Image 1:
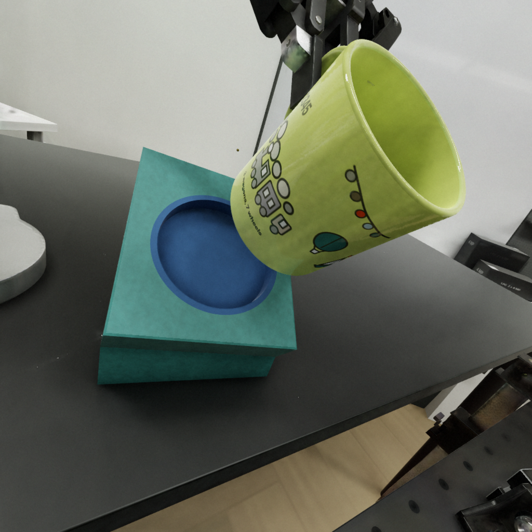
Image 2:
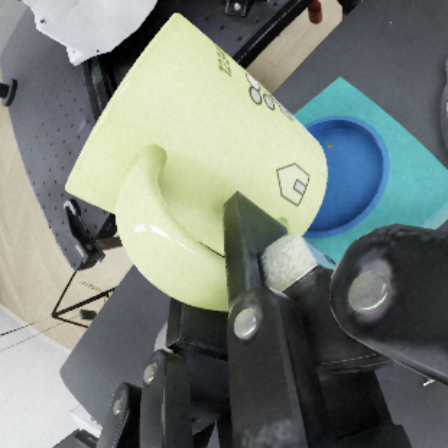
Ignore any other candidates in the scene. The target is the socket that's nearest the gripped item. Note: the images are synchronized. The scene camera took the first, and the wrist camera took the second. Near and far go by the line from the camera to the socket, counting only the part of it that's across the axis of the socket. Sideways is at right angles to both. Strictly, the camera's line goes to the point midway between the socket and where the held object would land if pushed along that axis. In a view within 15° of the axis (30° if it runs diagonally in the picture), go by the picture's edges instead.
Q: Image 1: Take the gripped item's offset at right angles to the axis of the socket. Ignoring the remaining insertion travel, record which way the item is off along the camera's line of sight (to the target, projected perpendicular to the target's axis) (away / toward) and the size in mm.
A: Away, 29.8 mm

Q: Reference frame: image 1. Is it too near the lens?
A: No

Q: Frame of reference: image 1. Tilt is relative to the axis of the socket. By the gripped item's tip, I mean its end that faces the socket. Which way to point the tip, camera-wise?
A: Toward the camera.

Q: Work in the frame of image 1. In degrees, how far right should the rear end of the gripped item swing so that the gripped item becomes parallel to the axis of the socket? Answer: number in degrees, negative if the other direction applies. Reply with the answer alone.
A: -7.1

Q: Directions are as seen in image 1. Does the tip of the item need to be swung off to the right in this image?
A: Yes.

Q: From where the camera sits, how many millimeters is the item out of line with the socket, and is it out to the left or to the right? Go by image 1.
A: 17.7 mm, to the right
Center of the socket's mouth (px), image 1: (220, 250)
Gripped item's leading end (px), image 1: (283, 218)
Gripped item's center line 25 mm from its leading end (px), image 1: (307, 201)
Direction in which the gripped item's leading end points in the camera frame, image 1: [-0.55, 0.30, 0.78]
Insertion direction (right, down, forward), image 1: [-0.48, 0.41, 0.77]
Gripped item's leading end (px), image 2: (264, 192)
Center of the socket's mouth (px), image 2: (322, 170)
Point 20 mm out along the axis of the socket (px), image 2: (309, 157)
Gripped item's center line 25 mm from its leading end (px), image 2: (233, 172)
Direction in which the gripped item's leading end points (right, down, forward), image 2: [0.68, 0.45, 0.58]
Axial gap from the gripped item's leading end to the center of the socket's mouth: 36.9 mm
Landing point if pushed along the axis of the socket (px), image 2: (295, 213)
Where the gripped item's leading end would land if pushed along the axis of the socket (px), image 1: (258, 243)

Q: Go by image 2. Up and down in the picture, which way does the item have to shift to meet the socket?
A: Up

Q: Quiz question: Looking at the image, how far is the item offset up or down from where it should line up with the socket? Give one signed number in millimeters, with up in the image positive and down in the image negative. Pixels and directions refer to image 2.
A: -34.1 mm
